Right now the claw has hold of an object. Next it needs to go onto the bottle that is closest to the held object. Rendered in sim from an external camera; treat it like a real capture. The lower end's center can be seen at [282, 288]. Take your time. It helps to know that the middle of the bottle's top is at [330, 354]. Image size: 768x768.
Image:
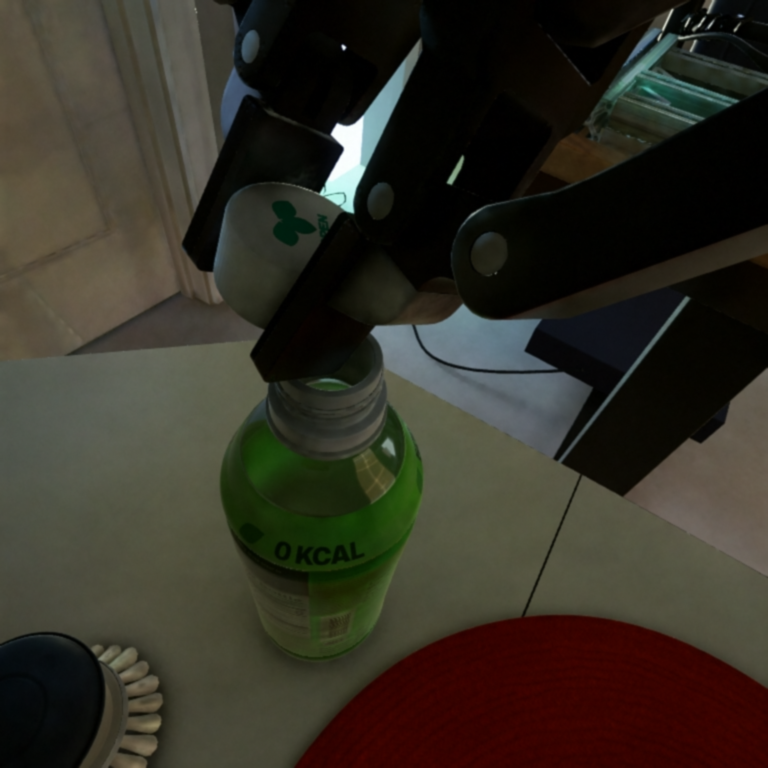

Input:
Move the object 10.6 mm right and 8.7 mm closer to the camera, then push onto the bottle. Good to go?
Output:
No. Tilt the object's top 17° left, pivoting on its lower end. Then make that move, and push it straight on.
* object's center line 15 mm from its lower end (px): [300, 234]
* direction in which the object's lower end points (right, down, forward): [-0.39, 0.58, 0.71]
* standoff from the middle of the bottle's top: 12.7 mm
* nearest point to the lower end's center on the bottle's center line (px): [331, 315]
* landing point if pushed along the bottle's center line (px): [285, 328]
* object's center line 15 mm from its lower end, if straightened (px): [278, 230]
